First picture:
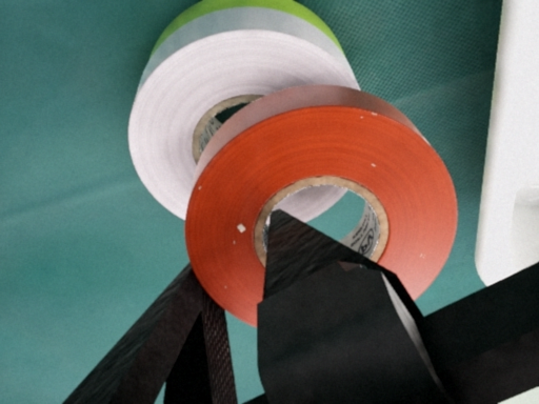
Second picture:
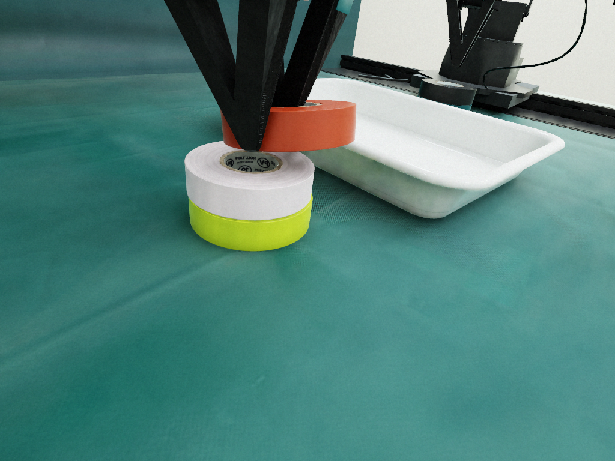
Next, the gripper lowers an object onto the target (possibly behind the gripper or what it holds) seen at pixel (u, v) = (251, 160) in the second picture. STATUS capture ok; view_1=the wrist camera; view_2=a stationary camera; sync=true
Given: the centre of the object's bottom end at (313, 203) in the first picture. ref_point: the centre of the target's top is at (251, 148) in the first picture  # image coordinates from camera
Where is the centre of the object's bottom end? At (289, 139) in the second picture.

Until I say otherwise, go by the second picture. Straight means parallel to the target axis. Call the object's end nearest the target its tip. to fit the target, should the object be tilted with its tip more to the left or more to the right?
left
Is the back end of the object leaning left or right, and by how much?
Left, 7°
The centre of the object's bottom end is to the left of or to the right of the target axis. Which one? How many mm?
21.5 mm right
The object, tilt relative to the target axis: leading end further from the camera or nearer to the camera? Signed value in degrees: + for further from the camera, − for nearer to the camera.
-8
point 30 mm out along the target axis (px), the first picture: (255, 209)
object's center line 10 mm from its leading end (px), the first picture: (317, 220)
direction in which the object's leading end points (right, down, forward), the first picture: [-0.03, -0.48, 0.87]
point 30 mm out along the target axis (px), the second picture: (253, 109)
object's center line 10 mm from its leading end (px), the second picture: (289, 121)
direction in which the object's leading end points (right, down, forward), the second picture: [0.01, 0.91, 0.40]
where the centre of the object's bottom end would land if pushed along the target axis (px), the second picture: (287, 164)
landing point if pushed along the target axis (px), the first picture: (307, 174)
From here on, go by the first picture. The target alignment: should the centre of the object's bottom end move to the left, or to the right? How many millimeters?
16.9 mm left
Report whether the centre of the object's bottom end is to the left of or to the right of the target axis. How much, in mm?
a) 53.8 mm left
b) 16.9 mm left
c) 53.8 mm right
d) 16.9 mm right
d
